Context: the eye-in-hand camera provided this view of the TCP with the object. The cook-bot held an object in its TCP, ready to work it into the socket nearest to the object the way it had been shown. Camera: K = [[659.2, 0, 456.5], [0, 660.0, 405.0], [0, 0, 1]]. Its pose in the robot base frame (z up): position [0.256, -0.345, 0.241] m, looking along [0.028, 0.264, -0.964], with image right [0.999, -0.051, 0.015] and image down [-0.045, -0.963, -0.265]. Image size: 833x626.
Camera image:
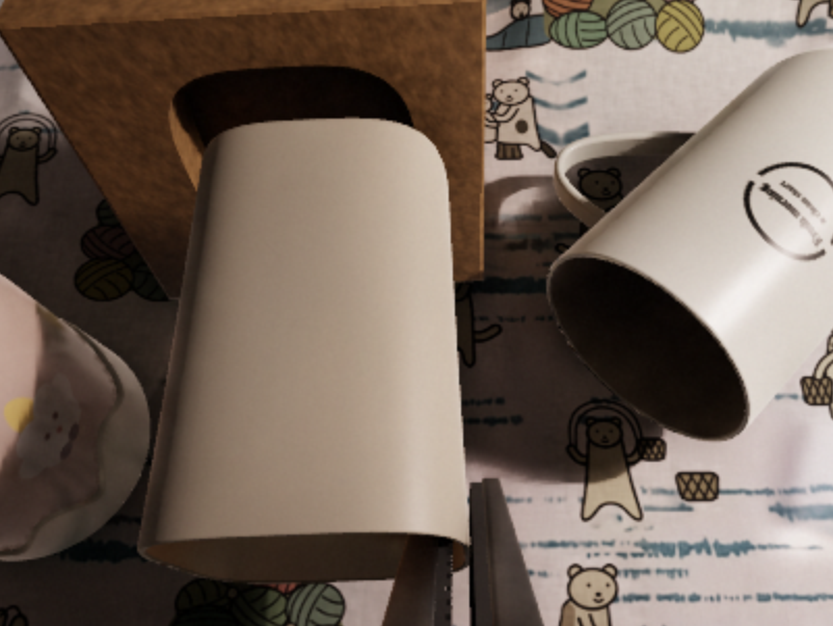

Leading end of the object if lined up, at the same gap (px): (303, 200)
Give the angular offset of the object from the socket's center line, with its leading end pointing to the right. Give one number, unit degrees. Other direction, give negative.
-1
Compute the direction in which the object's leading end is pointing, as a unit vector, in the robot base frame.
[0.02, 0.99, -0.11]
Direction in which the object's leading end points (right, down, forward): [-0.04, -0.93, 0.37]
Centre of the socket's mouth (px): (305, 174)
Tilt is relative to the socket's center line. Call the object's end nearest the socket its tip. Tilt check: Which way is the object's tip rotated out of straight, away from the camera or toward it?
The tip is rotated 8° toward the camera.
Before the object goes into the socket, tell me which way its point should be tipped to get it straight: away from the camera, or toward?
Away
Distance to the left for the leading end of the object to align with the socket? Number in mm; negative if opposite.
9.2
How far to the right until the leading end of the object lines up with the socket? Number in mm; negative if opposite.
-9.2
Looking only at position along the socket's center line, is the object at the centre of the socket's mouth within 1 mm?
No
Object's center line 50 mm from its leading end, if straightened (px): (328, 342)
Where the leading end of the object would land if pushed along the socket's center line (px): (337, 175)
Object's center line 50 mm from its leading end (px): (329, 355)
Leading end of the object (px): (335, 201)
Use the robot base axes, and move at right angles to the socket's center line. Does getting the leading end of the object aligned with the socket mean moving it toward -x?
Yes
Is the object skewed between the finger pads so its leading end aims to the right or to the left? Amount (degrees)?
Left, 3 degrees
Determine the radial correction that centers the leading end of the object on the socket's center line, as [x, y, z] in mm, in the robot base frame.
[-9.3, 0.2, 0.8]
